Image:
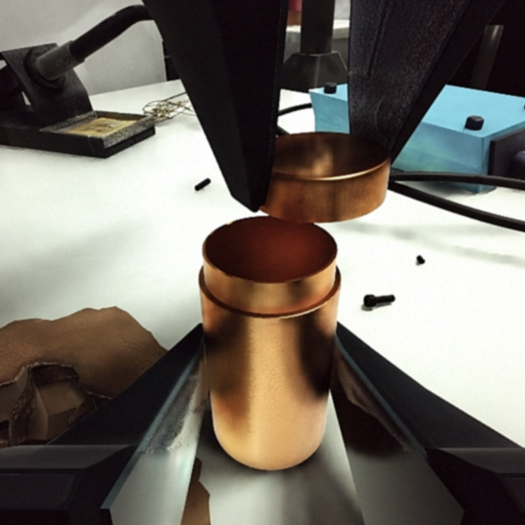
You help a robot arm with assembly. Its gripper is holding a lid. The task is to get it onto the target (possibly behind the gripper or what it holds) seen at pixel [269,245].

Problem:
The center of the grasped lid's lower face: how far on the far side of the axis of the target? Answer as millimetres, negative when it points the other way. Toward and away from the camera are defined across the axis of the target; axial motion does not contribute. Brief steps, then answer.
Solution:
Lower end at (315, 192), target at (269, 245)
Gap along the axis ≈ 6.1 mm
Pushed straight on, it lands at (313, 214)
Its miss has a component of 31.4 px further from the camera
Scale that way ≈ 1.95 px/mm
Offset = 31.4 / 1.95 = 16.1 mm
Answer: +16.1
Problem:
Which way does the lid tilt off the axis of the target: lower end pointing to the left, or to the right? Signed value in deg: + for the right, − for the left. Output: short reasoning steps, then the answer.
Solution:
Lower end at (315, 192)
10 mm back along its center line: (316, 152)
If it were straight, that would be at (317, 152)
The difference has a component of 1.0 px to the left
At about 4.33 px/mm, that's 1.0 / 4.33 = 0.2 mm
Its back end leans asin(0.2 / 10) = 1° that way, so its lower end points to the right
Answer: +1
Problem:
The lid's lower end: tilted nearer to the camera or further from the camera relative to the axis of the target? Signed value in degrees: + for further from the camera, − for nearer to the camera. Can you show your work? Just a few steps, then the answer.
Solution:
If it were straight, the lid would be seen about 67° from end-on
It's seen about 66° from end-on
Its back end leans 67 - 66 = 1° nearer to the camera, so its lower end points further from the camera
Answer: +1
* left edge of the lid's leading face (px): (247, 192)
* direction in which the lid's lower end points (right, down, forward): [0.06, 0.83, 0.55]
